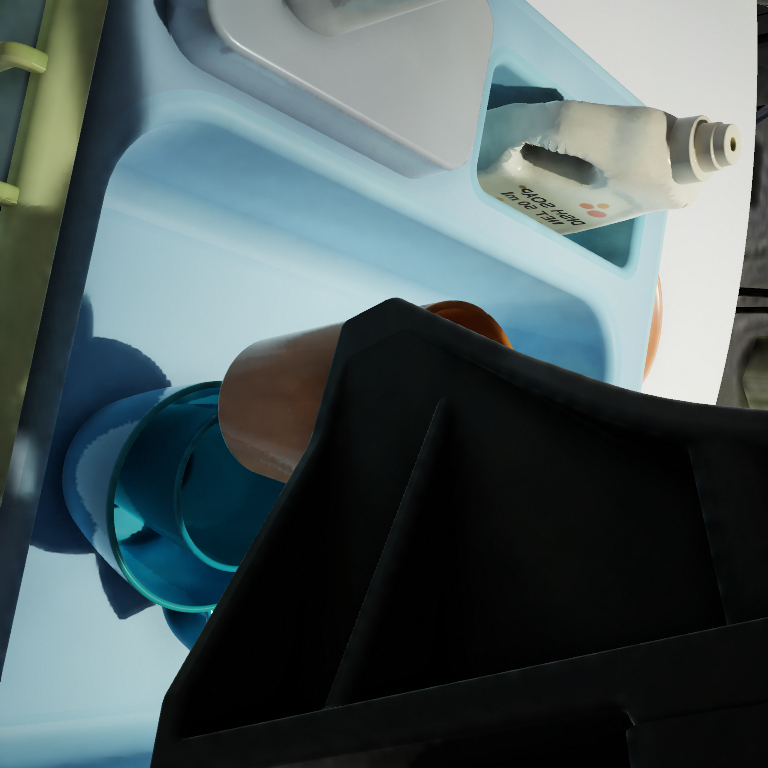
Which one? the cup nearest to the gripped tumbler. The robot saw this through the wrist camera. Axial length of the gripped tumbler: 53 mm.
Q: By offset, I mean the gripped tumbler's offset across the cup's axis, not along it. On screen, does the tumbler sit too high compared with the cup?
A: Yes

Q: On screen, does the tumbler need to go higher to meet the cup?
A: No

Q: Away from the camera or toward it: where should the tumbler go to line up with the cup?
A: Away from it

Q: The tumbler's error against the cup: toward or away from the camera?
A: Toward

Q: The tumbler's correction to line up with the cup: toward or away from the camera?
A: Away

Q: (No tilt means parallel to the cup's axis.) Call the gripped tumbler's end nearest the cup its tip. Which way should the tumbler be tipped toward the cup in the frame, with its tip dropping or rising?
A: rising

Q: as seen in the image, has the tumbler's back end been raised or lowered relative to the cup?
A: it's been raised.
